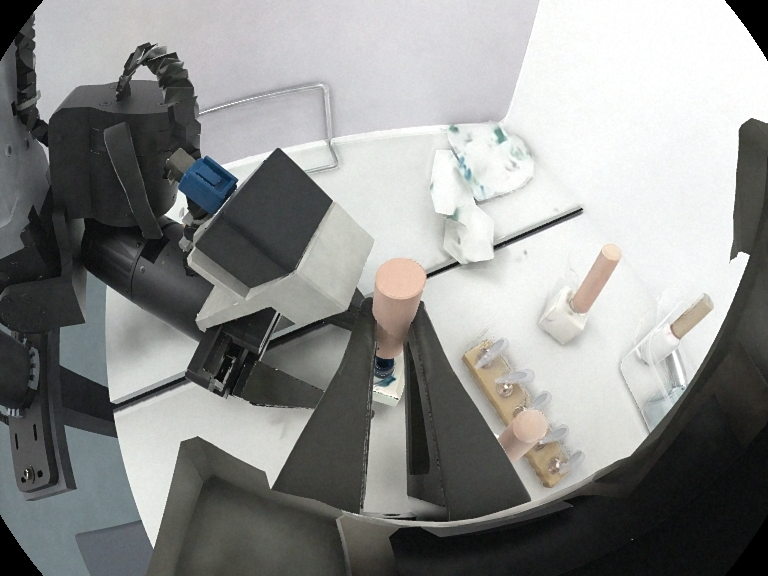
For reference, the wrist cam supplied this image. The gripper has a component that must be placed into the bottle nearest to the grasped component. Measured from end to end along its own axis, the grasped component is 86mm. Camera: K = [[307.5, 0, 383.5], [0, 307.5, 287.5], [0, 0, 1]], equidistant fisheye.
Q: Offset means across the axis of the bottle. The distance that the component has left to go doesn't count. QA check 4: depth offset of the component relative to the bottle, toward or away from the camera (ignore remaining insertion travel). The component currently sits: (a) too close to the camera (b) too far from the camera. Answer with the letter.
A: b
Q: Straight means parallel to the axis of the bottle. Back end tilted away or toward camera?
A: toward
